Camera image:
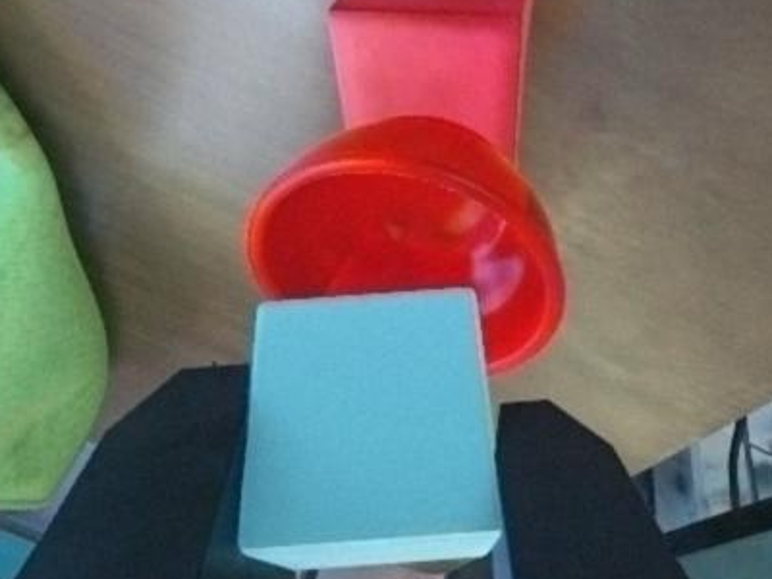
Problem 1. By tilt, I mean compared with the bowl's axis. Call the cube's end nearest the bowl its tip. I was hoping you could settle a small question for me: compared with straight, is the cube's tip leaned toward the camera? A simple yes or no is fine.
Yes
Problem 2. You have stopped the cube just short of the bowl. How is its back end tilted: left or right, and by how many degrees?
Right, 19°
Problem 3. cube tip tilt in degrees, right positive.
-19
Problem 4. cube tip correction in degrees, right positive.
19
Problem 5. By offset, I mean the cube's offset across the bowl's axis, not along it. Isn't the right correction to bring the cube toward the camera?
No
